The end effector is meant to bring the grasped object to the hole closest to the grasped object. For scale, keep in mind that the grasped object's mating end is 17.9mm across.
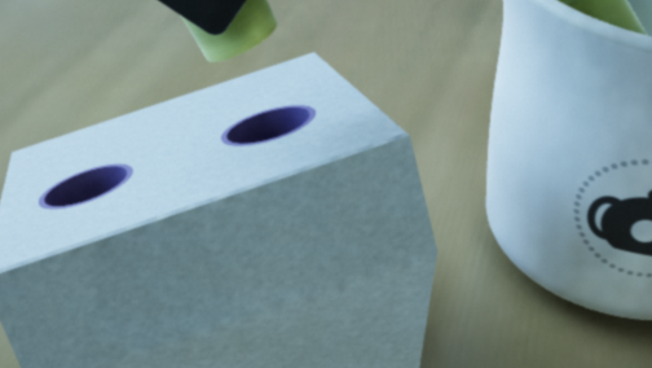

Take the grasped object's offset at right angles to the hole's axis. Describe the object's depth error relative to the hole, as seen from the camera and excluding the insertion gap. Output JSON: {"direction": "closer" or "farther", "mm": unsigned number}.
{"direction": "closer", "mm": 11.5}

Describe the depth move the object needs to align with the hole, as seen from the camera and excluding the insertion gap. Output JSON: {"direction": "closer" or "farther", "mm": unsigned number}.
{"direction": "farther", "mm": 11.5}

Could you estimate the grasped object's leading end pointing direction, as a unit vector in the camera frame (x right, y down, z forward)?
[0.45, 0.80, 0.40]

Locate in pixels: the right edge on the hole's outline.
(309, 112)

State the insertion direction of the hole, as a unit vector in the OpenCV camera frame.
[0.28, 0.89, 0.36]

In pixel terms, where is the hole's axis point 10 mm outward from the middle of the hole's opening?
(255, 82)

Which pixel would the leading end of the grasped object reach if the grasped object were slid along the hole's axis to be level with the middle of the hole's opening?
(272, 141)

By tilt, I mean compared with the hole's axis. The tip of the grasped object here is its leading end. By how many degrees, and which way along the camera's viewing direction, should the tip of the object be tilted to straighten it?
4° toward the camera

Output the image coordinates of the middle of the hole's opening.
(268, 124)

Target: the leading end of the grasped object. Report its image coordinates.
(242, 40)

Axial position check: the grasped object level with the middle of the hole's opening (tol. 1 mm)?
no

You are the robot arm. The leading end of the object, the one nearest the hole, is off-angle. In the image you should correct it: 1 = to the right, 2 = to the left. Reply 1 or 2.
2

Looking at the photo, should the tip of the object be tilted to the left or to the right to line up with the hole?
To the left.
